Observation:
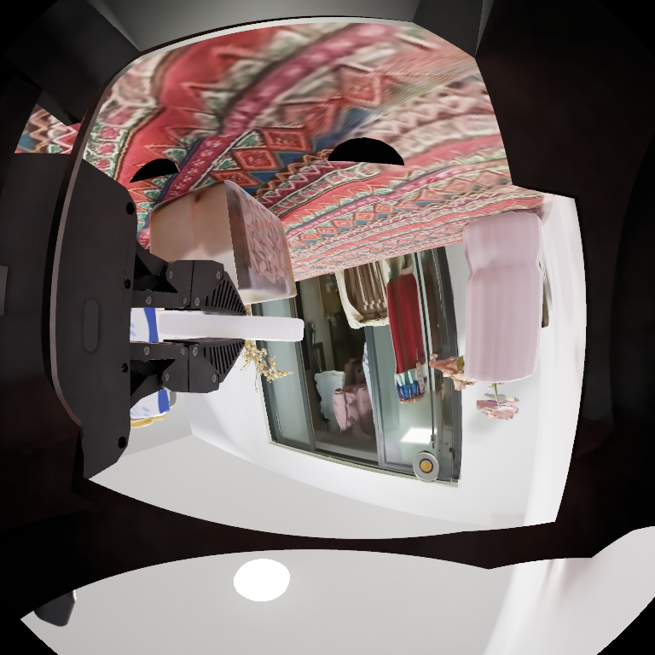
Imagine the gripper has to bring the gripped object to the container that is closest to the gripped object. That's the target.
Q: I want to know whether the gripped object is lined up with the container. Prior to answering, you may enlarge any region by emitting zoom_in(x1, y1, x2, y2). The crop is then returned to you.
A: zoom_in(50, 120, 350, 420)
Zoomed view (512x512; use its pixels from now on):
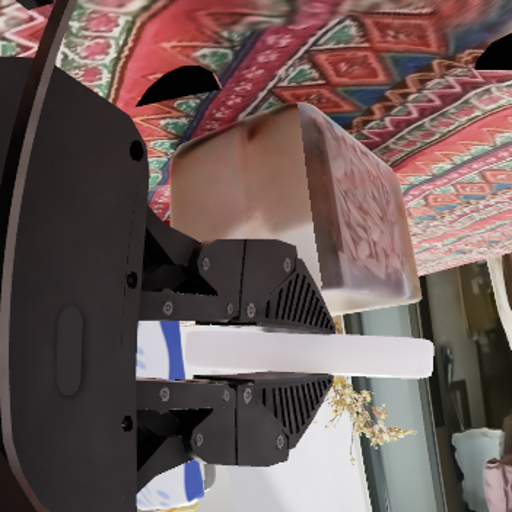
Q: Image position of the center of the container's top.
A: [314, 308]
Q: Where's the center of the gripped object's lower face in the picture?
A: [317, 340]
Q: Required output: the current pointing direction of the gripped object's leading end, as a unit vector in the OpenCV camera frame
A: [0.03, -1.00, 0.03]
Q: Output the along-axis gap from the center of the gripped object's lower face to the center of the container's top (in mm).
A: 21
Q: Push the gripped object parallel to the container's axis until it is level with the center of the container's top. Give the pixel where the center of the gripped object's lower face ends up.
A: [313, 305]
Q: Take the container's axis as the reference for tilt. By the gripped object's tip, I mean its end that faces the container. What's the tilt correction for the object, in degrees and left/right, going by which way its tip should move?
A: 10° left
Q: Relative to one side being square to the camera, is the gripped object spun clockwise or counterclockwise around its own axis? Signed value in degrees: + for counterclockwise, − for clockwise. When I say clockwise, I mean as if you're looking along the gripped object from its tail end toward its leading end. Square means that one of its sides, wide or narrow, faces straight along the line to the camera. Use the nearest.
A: 12
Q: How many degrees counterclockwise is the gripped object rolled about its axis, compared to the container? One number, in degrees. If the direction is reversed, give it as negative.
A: -17
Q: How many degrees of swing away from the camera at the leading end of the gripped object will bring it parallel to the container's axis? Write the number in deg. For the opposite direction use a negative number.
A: 0
